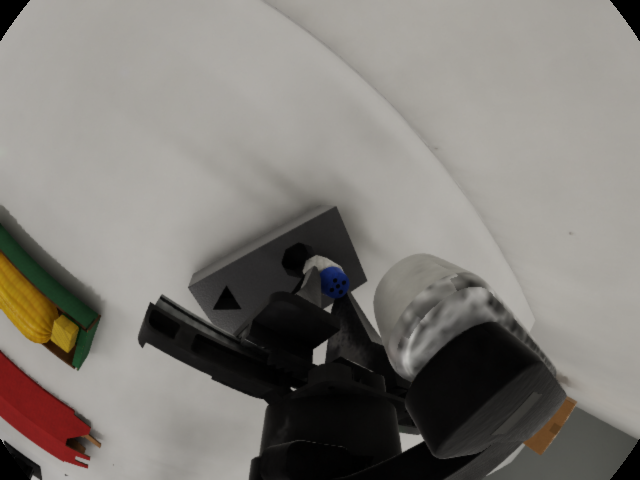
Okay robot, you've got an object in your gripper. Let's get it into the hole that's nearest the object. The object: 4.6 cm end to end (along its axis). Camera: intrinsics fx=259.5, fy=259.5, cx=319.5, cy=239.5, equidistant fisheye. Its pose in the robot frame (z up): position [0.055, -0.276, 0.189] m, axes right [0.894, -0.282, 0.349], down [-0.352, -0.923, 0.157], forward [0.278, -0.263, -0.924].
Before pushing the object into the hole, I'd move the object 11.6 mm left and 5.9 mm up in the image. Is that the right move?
Not yet. Tilt the object's back end 3° right, pivoting on its leading end. Then make that move, and guide it straight in.
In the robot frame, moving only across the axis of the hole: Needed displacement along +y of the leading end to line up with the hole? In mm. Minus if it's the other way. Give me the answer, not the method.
9.1
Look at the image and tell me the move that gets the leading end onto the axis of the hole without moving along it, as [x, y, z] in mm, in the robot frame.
[-9.2, 9.1, 0.0]
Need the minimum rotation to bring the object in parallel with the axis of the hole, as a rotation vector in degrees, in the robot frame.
[2, 2, 0]
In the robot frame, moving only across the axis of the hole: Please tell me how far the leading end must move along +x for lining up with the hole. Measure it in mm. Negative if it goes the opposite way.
-9.2
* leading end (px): [316, 269]
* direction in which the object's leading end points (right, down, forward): [-0.31, -0.13, 0.94]
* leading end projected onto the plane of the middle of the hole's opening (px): [313, 266]
